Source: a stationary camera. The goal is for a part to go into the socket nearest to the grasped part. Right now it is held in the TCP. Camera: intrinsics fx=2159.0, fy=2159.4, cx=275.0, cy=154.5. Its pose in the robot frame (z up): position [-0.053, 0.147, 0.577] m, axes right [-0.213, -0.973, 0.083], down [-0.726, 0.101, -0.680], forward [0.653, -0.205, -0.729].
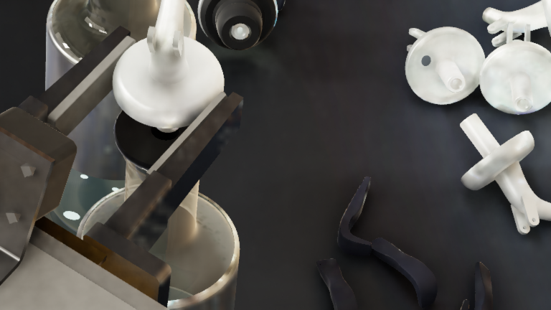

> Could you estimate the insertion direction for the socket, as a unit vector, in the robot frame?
[0.00, 0.00, -1.00]
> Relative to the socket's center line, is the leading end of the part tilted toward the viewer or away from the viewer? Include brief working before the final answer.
Leading end at (167, 123)
50 mm back along its center line: (169, 20)
If it were straight, that would be at (175, 10)
The difference has a component of 10.2 px toward the viewer
At about 2.26 px/mm, that's 10.2 / 2.26 = 4.5 mm
Its rear end leans asin(4.5 / 50) = 5° that way, so its leading end points away from the viewer
Final answer: Away
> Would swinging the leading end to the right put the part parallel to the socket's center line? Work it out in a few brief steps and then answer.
Leading end at (167, 123)
50 mm back along its center line: (169, 20)
If it were straight, that would be at (175, 10)
The difference has a component of 5.8 px to the left
At about 3.29 px/mm, that's 5.8 / 3.29 = 1.8 mm
Its rear end leans asin(1.8 / 50) = 2° that way, so its leading end points to the right
Final answer: No
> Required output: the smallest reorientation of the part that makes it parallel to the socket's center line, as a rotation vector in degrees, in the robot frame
[3, 5, 0]
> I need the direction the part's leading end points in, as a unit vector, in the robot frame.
[0.08, -0.05, -1.00]
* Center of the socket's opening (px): (165, 129)
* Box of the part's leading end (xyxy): [154, 113, 181, 133]
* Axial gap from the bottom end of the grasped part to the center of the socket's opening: 3.3 mm
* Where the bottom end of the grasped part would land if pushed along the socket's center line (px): (167, 130)
